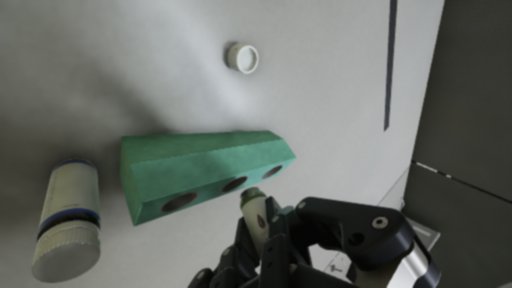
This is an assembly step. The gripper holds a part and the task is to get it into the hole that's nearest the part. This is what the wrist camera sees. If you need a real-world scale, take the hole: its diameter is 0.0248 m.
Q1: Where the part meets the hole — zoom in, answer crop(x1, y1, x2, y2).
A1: crop(190, 160, 300, 270)
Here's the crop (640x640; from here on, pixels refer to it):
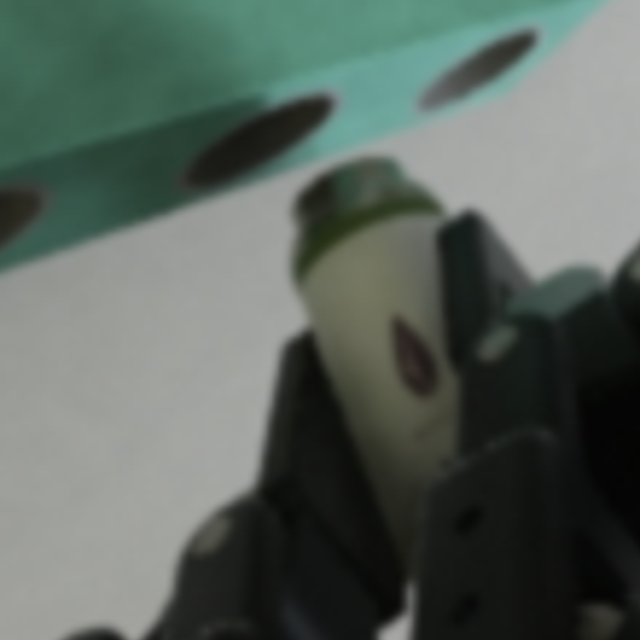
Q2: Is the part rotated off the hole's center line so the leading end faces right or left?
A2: right
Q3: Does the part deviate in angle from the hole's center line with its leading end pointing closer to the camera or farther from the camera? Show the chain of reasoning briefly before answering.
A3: If it were straight, the part would be seen about 79° from end-on
It's seen about 60° from end-on
Its back end leans 79 - 60 = 19° closer to the camera, so its leading end points farther from the camera
So: farther
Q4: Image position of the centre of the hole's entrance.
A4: (261, 142)
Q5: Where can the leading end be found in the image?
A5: (348, 196)
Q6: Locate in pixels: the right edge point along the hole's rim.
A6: (334, 100)
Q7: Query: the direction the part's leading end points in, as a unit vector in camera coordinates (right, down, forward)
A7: [-0.38, -0.65, 0.66]
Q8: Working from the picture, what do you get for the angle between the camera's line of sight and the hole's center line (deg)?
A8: 75 degrees
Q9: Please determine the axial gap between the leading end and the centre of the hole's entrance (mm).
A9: 12.2 mm
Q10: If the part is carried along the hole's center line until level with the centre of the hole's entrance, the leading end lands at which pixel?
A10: (309, 126)
